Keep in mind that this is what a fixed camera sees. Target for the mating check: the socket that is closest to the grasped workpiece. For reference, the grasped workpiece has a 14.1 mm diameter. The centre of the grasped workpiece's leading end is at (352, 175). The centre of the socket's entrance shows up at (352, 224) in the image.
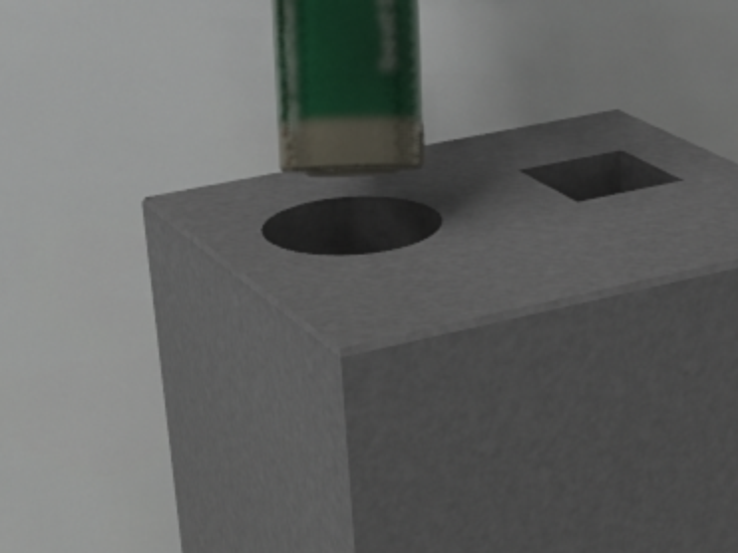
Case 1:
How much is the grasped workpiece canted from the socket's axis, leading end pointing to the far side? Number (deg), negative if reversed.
-19
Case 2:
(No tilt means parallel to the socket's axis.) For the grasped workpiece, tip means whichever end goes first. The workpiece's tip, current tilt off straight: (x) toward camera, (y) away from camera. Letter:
x
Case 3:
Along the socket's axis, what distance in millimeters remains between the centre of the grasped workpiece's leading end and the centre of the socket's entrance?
5.0 mm
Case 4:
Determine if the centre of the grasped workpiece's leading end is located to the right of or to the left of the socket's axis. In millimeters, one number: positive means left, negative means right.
-0.4
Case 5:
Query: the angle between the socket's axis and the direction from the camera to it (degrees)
71
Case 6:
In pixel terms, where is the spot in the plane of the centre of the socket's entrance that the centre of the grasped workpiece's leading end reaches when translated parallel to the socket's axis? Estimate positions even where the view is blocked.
(356, 225)
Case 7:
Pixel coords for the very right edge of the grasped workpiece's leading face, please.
(426, 173)
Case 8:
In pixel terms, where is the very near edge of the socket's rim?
(354, 255)
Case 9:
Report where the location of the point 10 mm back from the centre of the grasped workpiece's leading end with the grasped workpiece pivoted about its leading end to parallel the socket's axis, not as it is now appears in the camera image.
(345, 72)
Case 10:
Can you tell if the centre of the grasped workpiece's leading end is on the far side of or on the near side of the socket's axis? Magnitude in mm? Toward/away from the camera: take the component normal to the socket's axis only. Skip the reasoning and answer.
0.1 mm to the near side
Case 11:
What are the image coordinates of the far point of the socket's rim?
(350, 196)
